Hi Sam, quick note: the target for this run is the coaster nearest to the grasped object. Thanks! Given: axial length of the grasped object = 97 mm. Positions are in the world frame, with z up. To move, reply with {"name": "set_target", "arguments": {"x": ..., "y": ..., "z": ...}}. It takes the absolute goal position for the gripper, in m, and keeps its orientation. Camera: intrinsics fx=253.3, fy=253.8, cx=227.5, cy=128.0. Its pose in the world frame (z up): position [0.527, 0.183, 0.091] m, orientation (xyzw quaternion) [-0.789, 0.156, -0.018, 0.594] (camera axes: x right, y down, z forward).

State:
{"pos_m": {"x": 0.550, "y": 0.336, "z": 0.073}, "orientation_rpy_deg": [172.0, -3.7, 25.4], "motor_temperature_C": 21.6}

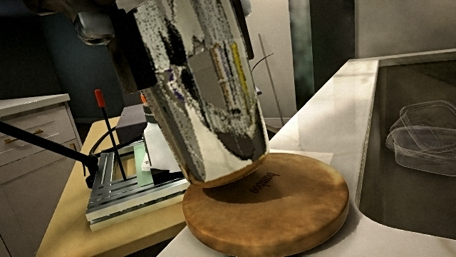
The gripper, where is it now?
{"x": 0.550, "y": 0.336, "z": 0.073}

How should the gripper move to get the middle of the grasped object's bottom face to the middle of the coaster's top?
{"name": "set_target", "arguments": {"x": 0.564, "y": 0.325, "z": 0.065}}
